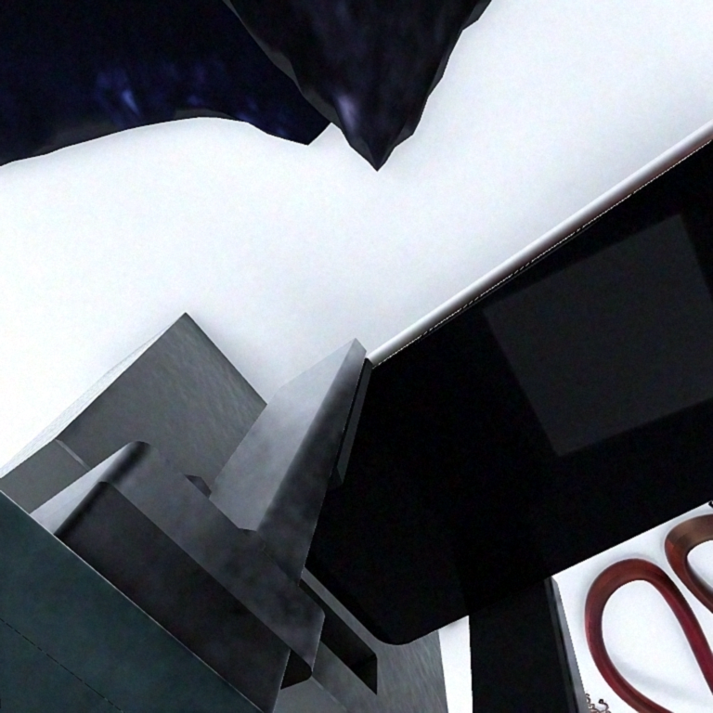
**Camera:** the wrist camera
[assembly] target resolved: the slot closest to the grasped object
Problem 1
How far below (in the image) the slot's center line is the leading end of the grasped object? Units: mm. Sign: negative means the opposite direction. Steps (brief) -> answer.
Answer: Leading end at [310, 555], slot at [298, 595]
Gap along the axis ≈ 7.6 mm
Pushed straight in, it lands at [288, 567]
Its miss has a component of 29.5 px up in the image
Scale that way ≈ 3.85 px/mm
Offset = 29.5 / 3.85 = 7.7 mm
Answer: -7.7
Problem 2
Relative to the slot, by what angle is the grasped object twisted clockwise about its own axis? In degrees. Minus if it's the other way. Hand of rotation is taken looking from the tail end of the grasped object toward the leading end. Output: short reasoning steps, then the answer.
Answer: Across its leading end, its midline runs from [227, 471] to [383, 629]
Matched to the slot, that would run from [226, 472] to [383, 627]
So it's rolled about 1° clockwise
Answer: 1
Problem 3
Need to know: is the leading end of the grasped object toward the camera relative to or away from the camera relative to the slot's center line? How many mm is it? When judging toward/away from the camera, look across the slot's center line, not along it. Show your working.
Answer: Leading end at [310, 555], slot at [298, 595]
Gap along the axis ≈ 7.6 mm
Pushed straight in, it lands at [288, 567]
Its miss has a component of 3.1 px away from the camera
Scale that way ≈ 2.01 px/mm
Offset = 3.1 / 2.01 = 1.5 mm
Answer: 1.5 mm away
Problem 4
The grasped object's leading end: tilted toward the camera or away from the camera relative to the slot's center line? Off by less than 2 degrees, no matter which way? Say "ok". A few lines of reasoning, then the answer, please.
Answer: If it were straight, the grasped object would be seen about 61° from end-on
It's seen about 58° from end-on
Its tail end leans 61 - 58 = 3° toward the camera, so its leading end points away from the camera
Answer: away
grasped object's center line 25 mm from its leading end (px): [384, 513]
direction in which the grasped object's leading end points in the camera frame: [-0.79, 0.54, 0.30]
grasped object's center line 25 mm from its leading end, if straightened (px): [385, 513]
